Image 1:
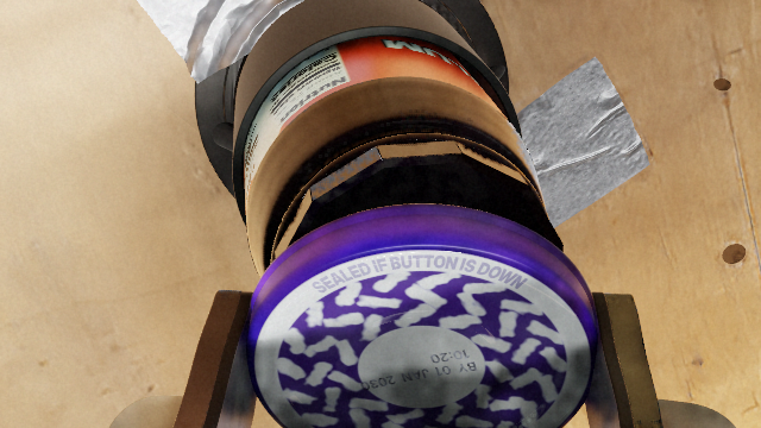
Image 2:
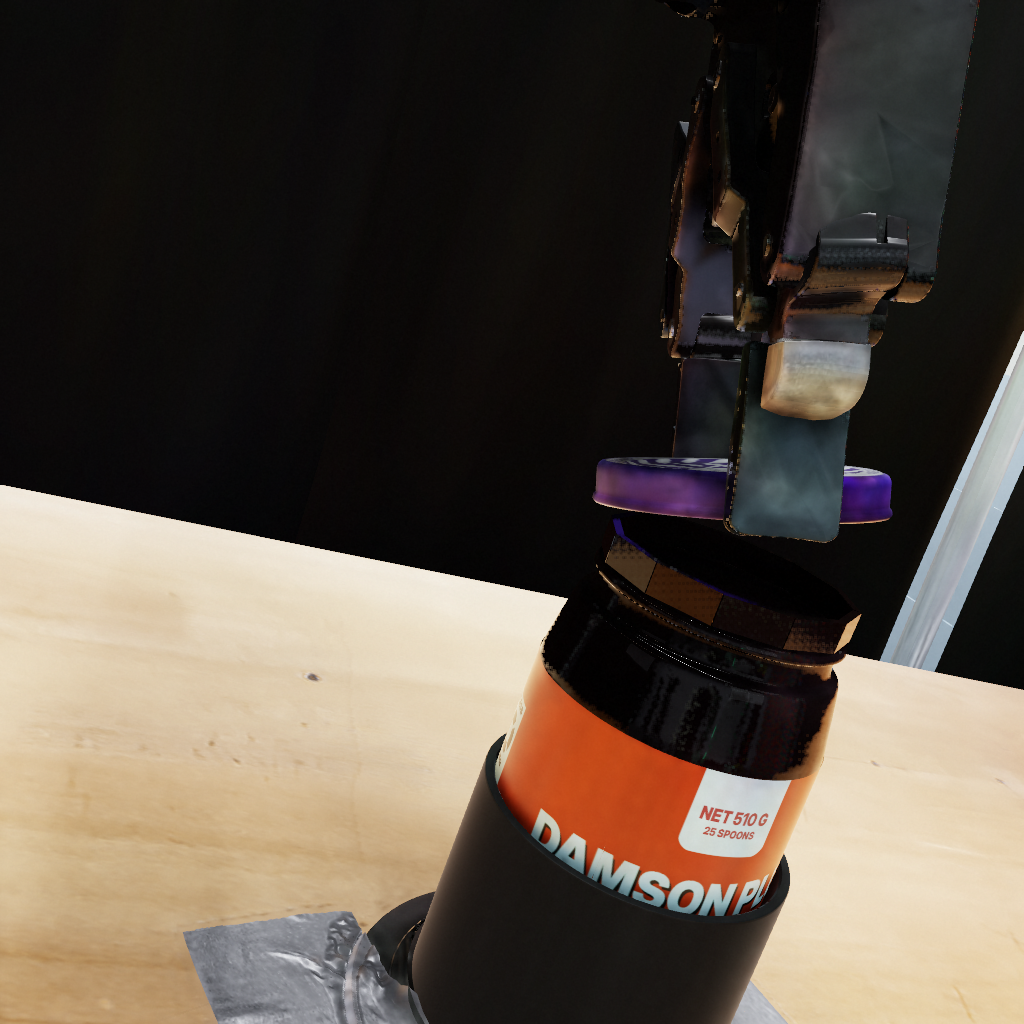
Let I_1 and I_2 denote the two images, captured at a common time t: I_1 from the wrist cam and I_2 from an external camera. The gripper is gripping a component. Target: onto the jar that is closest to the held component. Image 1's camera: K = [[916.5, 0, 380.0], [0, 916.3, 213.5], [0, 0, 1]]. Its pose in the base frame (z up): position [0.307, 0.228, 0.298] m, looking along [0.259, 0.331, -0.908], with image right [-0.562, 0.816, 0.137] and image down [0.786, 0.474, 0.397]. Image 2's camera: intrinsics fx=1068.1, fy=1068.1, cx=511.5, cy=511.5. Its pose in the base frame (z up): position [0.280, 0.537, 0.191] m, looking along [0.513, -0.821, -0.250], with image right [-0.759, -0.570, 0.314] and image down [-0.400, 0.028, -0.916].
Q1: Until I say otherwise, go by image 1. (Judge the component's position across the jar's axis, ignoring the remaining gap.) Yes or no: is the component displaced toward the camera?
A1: No
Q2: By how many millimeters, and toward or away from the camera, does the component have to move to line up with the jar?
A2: 2.4 mm toward the camera.
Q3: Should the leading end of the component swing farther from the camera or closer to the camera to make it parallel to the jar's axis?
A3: farther
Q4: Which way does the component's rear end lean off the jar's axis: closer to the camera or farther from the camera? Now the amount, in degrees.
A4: farther, 13°
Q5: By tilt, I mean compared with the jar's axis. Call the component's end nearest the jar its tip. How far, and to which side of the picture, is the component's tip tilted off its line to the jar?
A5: 14° to the right
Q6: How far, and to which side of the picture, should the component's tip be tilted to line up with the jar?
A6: 14° to the left
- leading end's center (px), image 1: (420, 336)
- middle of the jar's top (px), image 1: (422, 290)
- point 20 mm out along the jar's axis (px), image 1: (441, 341)
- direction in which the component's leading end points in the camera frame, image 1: [0.02, -0.64, 0.77]
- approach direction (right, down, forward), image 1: [-0.14, -0.40, 0.91]
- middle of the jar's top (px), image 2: (733, 562)
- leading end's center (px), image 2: (738, 507)
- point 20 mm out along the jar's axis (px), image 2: (766, 483)
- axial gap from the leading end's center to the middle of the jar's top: 12.2 mm
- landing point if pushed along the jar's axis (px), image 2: (718, 555)
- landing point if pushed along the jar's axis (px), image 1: (410, 305)
